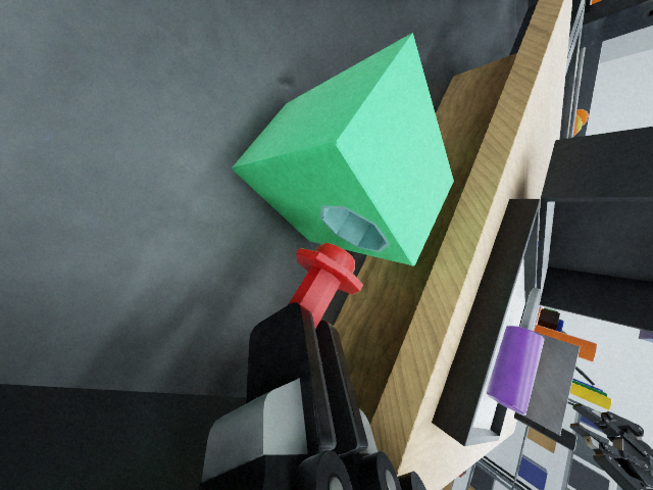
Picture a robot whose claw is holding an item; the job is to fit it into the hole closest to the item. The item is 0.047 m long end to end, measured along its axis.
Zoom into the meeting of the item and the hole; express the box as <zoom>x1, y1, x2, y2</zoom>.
<zoom>250, 150, 440, 340</zoom>
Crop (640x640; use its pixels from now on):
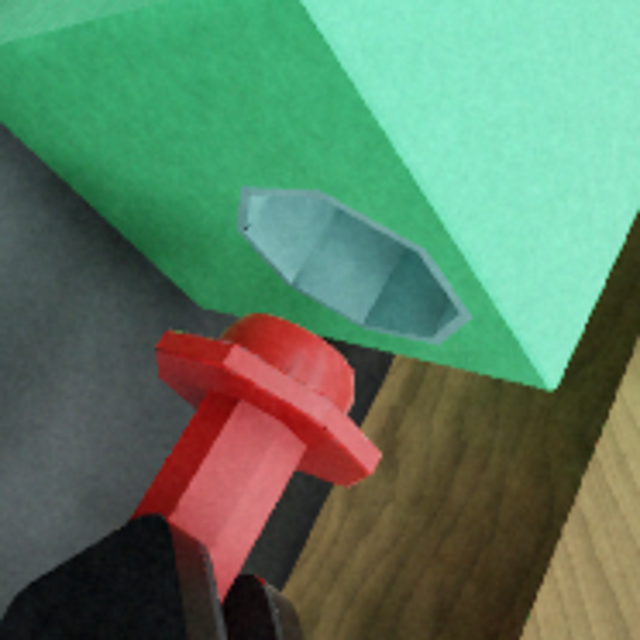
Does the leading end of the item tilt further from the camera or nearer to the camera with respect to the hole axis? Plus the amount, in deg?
Further, 3.4°
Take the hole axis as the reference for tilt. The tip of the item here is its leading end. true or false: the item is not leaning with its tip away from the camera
false
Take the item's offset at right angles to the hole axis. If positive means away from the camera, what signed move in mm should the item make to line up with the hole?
+2.8 mm
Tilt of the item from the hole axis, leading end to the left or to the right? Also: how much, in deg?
0.0°
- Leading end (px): (298, 349)
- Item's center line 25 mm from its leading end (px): (192, 531)
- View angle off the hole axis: 67.3°
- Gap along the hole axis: 13.5 mm
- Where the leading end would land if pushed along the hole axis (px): (348, 262)
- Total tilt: 3.4°
